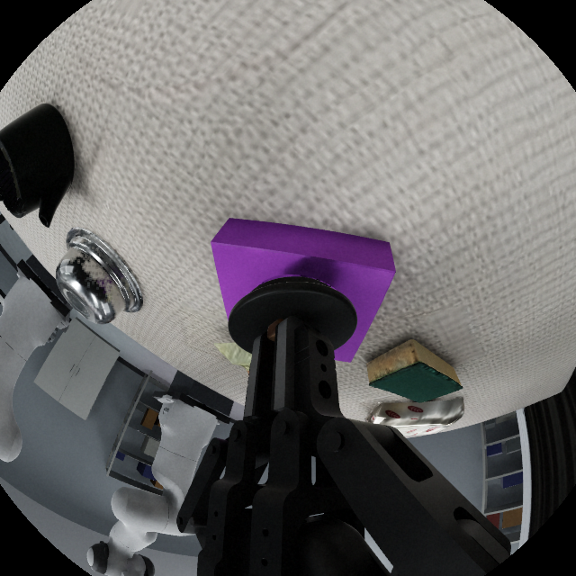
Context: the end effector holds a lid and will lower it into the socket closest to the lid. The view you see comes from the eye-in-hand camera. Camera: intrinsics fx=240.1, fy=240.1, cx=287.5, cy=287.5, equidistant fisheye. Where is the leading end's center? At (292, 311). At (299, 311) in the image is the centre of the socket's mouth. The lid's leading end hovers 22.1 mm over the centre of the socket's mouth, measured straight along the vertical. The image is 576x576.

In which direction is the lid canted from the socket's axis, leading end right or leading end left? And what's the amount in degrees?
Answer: left, 14°
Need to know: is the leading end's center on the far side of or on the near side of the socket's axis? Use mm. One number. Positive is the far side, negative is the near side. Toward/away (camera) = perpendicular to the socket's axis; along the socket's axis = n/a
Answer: -26.4
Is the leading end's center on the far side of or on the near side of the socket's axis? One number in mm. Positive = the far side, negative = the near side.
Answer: -26.4
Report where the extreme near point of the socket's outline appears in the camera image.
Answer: (308, 276)
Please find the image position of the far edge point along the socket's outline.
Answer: (292, 337)
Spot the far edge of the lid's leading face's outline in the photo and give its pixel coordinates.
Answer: (286, 337)
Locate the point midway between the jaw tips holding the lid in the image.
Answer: (289, 349)
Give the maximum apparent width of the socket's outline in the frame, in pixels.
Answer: 99 px
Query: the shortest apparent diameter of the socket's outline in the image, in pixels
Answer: 63 px
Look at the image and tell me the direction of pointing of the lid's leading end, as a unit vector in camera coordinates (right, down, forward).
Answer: [-0.04, -0.73, 0.68]
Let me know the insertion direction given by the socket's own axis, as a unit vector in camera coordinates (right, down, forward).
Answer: [0.20, -0.70, 0.69]
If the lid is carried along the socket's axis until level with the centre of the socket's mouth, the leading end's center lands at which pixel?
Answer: (299, 280)
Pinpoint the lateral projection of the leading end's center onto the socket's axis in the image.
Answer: (292, 341)
